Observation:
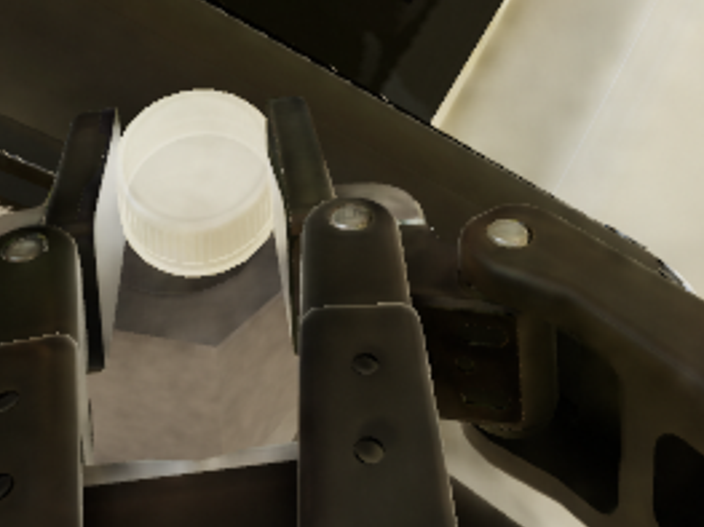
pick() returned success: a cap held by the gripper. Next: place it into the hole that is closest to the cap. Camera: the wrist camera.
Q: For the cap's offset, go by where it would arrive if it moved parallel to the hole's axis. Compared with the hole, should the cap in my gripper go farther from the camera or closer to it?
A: It should go farther from the camera.
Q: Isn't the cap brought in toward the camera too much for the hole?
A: Yes
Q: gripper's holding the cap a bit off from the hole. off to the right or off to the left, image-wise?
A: to the right
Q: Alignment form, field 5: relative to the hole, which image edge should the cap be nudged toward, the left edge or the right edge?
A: Left edge
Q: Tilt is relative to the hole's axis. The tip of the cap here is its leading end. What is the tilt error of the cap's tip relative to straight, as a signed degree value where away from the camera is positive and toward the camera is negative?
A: +18°
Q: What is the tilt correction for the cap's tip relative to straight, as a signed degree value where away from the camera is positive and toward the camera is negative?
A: -18°
